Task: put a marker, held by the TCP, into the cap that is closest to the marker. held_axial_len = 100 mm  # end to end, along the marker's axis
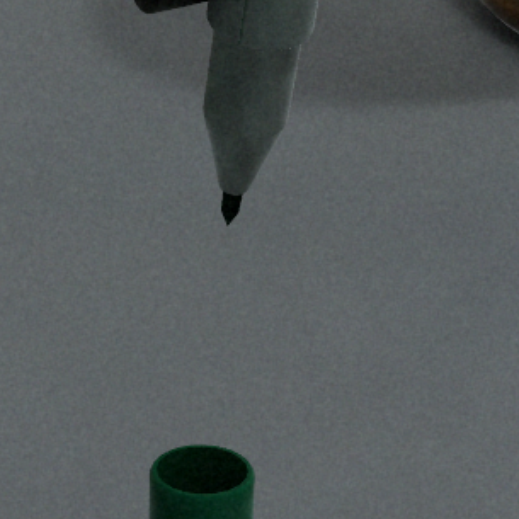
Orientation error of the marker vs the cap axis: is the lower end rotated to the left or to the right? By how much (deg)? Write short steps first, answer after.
Lower end at (227, 226)
20 mm back along its center line: (253, 62)
If it were straight, that would be at (232, 42)
The difference has a component of 21.2 px to the right
At about 10.41 px/mm, that's 21.2 / 10.41 = 2.0 mm
Its rear end leans asin(2.0 / 20) = 6° that way, so its lower end points to the left
=> left, 6 degrees
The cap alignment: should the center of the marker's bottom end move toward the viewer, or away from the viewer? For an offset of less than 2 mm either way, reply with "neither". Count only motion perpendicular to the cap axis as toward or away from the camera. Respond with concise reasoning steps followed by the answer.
Lower end at (227, 226), cap at (202, 470)
Gap along the axis ≈ 27.3 mm
Pushed straight in, it lands at (220, 463)
Its miss has a component of 7.2 px away from the viewer
Scale that way ≈ 5.01 px/mm
Offset = 7.2 / 5.01 = 1.4 mm
=> neither
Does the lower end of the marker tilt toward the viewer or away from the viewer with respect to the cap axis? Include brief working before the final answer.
If it were straight, the marker would be seen about 63° from end-on
It's seen about 53° from end-on
Its rear end leans 63 - 53 = 10° toward the viewer, so its lower end points away from the viewer
=> away
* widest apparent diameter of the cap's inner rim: 91 px
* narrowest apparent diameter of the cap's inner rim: 47 px
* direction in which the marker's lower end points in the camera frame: [-0.12, 0.77, 0.63]
